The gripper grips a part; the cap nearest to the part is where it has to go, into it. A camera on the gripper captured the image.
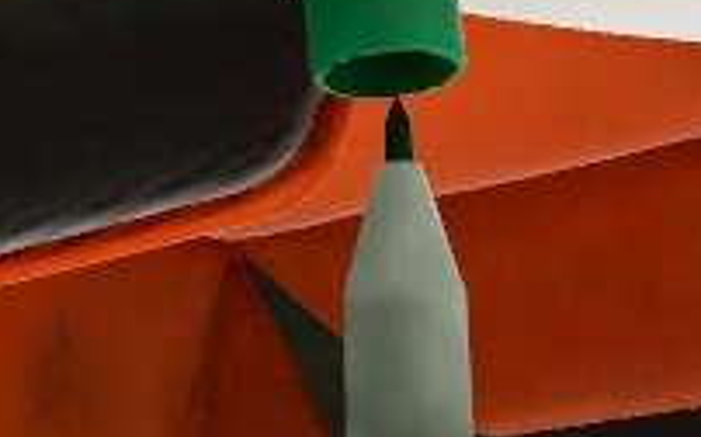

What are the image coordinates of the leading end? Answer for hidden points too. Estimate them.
(396, 93)

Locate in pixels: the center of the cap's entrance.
(389, 74)

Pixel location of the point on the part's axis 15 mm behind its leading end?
(404, 309)

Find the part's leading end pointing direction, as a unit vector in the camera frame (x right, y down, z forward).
[0.01, -0.97, 0.24]

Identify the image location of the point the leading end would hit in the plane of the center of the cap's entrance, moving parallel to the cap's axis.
(394, 73)

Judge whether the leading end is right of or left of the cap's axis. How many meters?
0.0003 m right

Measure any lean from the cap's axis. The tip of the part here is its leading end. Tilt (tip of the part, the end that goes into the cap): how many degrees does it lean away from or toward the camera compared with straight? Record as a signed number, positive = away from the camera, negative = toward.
-9°

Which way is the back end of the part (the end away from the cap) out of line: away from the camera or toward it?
Away from the camera

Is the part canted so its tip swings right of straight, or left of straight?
Right

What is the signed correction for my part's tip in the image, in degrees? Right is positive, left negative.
-4°

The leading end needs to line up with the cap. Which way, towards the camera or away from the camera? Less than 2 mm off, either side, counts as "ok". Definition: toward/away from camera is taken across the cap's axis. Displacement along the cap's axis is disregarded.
ok
